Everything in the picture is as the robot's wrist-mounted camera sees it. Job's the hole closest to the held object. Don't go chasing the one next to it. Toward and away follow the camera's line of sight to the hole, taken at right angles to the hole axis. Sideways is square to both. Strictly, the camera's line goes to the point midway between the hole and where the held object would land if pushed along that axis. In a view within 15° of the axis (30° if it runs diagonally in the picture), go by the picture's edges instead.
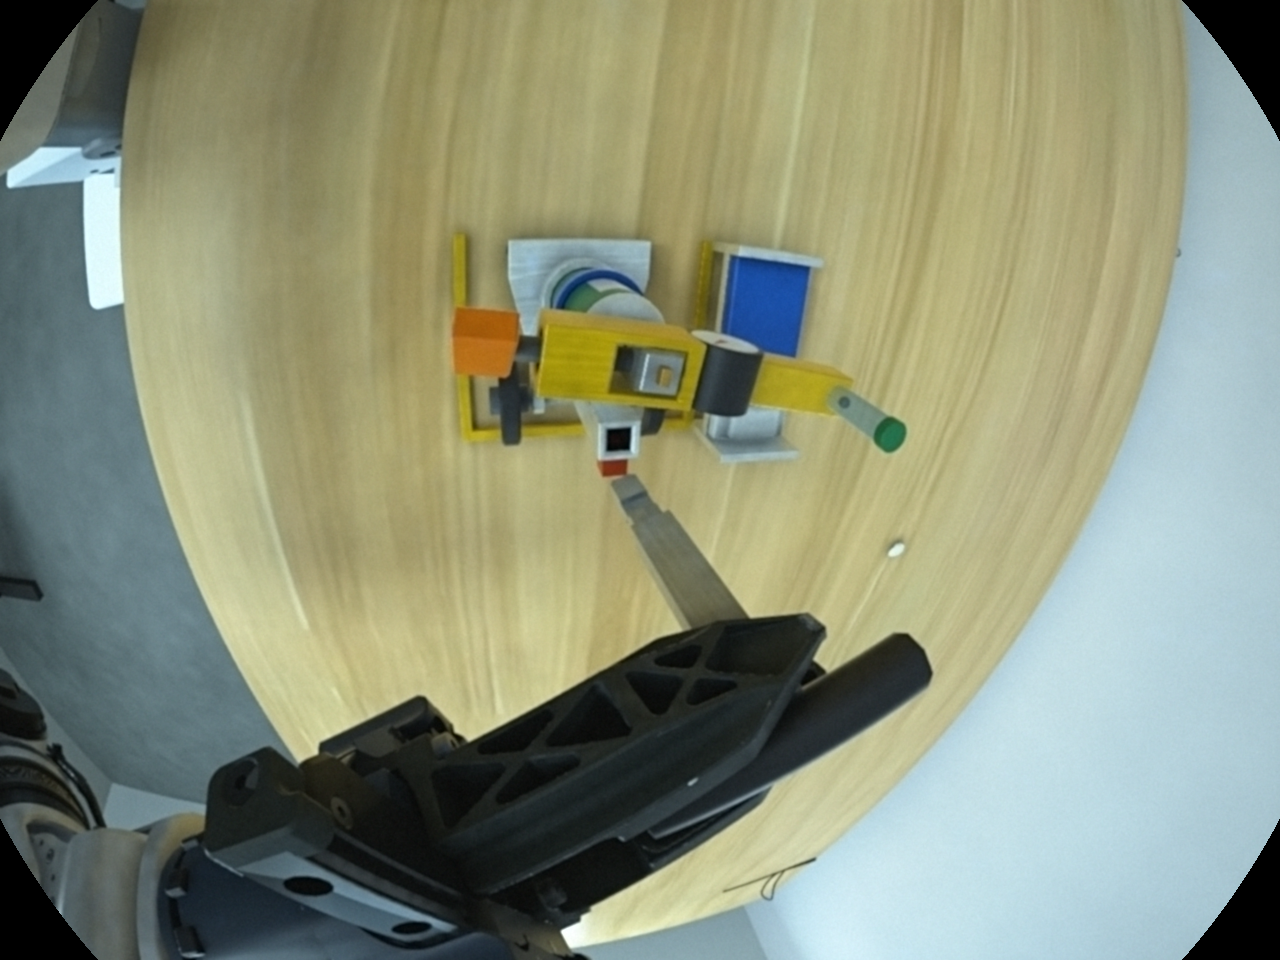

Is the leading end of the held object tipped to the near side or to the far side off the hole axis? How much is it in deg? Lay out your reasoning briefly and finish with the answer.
Leading end at (622, 484)
50 mm back along its center line: (681, 574)
If it were straight, that would be at (670, 582)
The difference has a component of 1.6 px to the near side
At about 2.73 px/mm, that's 1.6 / 2.73 = 0.6 mm
Its back end leans asin(0.6 / 50) = 1° that way, so its leading end points to the far side
Answer: far side, 1°
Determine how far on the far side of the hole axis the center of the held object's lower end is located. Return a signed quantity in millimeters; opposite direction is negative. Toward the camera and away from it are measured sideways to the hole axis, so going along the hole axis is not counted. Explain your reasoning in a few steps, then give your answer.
Leading end at (622, 484), hole at (619, 440)
Gap along the axis ≈ 18.0 mm
Pushed straight in, it lands at (610, 459)
Its miss has a component of 12.6 px to the far side
Scale that way ≈ 2.41 px/mm
Offset = 12.6 / 2.41 = 5.2 mm
Answer: 5.2
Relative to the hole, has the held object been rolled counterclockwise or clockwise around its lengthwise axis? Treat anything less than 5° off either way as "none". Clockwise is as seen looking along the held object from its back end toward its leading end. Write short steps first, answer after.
Across its leading end, its midline runs from (612, 488) to (632, 480)
Matched to the hole, that would run from (612, 485) to (632, 483)
So it's rolled about 17° counterclockwise
Answer: counterclockwise
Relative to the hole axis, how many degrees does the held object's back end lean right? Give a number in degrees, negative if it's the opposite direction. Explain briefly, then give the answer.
Leading end at (622, 484)
50 mm back along its center line: (681, 574)
If it were straight, that would be at (670, 582)
The difference has a component of 12.9 px right
At about 3.95 px/mm, that's 12.9 / 3.95 = 3.3 mm
Its back end leans asin(3.3 / 50) = 4° that way, so its leading end points left
Answer: 4
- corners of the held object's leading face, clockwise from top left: (609, 479), (629, 471), (635, 489), (615, 497)
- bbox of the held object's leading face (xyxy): [609, 471, 635, 497]
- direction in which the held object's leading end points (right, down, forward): [-0.32, -0.45, 0.83]
